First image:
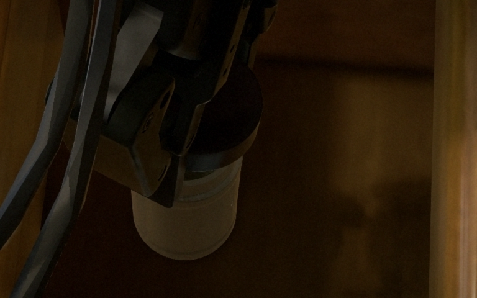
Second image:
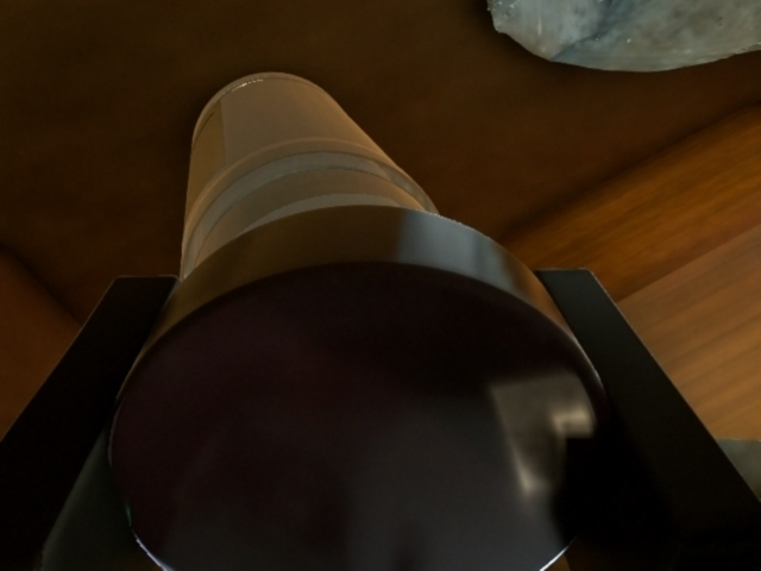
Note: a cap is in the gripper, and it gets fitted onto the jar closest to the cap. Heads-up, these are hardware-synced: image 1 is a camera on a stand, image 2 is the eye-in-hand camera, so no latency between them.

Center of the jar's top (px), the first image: (184, 134)
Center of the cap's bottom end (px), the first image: (193, 115)
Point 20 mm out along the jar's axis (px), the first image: (184, 112)
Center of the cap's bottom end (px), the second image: (362, 399)
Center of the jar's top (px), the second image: (340, 329)
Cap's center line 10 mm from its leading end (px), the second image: (364, 472)
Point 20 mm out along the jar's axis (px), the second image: (380, 433)
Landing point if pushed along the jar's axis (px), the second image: (330, 314)
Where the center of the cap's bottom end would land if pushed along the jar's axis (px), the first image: (193, 134)
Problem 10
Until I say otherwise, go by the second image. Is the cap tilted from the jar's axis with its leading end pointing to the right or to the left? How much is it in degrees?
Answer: Right, 12 degrees
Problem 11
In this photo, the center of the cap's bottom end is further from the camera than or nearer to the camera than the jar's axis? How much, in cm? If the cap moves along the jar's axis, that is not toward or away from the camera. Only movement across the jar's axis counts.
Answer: Nearer, 0.29 cm
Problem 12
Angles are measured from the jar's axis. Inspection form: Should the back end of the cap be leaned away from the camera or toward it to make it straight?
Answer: The back end should be leaned 4° away from the camera.
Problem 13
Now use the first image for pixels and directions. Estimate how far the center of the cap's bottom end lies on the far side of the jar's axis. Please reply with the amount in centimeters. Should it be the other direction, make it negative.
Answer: -0.02
